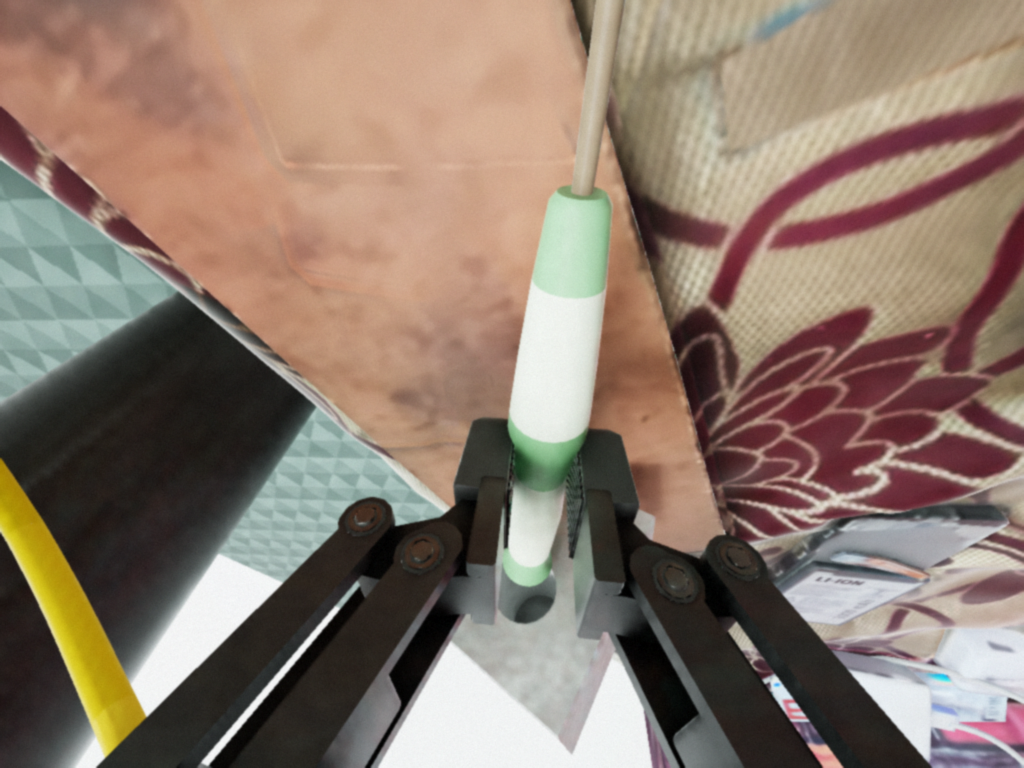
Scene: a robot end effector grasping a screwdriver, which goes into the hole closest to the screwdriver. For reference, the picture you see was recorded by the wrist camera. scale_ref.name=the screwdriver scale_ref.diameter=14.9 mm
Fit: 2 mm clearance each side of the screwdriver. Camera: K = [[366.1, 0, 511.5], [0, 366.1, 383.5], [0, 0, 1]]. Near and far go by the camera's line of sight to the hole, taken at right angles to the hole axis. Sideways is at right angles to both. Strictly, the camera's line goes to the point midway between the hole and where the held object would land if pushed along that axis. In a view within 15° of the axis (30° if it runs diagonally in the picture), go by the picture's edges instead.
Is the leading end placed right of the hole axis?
yes
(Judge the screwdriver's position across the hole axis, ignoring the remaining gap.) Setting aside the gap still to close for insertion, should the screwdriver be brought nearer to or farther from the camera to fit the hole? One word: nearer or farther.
nearer
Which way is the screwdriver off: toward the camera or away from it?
Away from the camera, 5 mm.
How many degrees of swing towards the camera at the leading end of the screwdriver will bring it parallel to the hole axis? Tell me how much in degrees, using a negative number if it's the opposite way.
7
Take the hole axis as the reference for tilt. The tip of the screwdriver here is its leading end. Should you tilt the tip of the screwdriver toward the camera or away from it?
toward
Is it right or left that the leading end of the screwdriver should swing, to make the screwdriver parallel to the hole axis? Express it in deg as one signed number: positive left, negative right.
-11
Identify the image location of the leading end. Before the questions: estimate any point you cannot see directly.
(526, 561)
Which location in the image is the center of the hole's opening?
(524, 587)
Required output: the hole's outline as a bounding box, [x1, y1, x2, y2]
[493, 554, 556, 623]
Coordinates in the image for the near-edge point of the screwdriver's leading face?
(536, 586)
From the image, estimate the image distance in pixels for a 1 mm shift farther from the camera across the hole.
3.5
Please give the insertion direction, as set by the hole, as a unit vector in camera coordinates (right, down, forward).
[0.19, 0.74, 0.64]
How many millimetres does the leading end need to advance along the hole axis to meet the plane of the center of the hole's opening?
3 mm
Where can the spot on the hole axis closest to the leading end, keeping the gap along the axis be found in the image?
(523, 583)
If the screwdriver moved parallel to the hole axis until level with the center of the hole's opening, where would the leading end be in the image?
(528, 565)
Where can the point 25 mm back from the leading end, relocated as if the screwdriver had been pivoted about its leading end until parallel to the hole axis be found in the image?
(511, 520)
